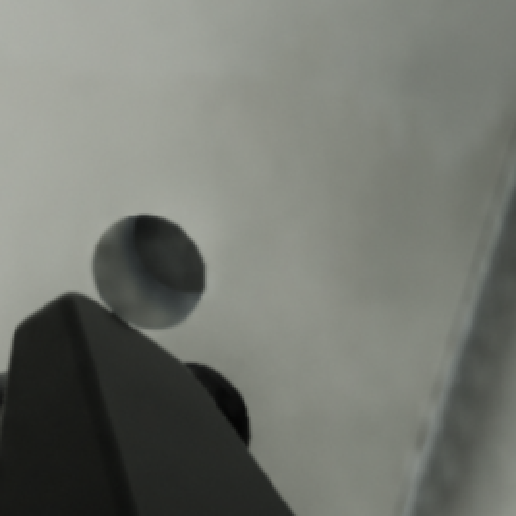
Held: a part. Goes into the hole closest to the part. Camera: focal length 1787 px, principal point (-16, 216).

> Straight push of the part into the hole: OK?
No. Swing the part's rear end 8.5° right and 9.9° down in the image, pivoting on its leading end. Shift the part 9.7 mm left and 3.7 mm up in the image. Then push it straight in.
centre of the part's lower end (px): (193, 424)
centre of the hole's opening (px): (147, 272)
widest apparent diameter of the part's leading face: 128 px
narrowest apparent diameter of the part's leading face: 111 px
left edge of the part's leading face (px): (137, 412)
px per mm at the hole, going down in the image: 12.5
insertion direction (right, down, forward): [0.41, -0.25, 0.87]
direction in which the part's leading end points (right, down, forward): [0.54, -0.07, 0.84]
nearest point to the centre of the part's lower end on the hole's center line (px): (57, 349)
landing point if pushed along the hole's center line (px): (269, 336)
